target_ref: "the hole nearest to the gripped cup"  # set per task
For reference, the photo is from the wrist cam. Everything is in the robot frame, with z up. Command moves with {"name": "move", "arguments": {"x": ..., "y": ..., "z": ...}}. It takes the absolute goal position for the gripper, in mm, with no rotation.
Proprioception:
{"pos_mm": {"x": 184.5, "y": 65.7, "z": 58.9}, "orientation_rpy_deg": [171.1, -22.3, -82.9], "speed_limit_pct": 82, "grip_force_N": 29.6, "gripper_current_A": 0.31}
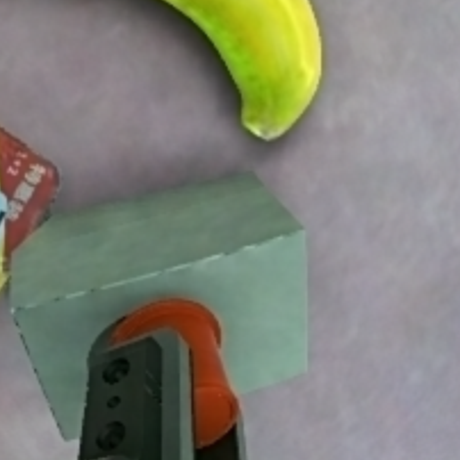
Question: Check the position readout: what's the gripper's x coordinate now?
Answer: 184.5 mm
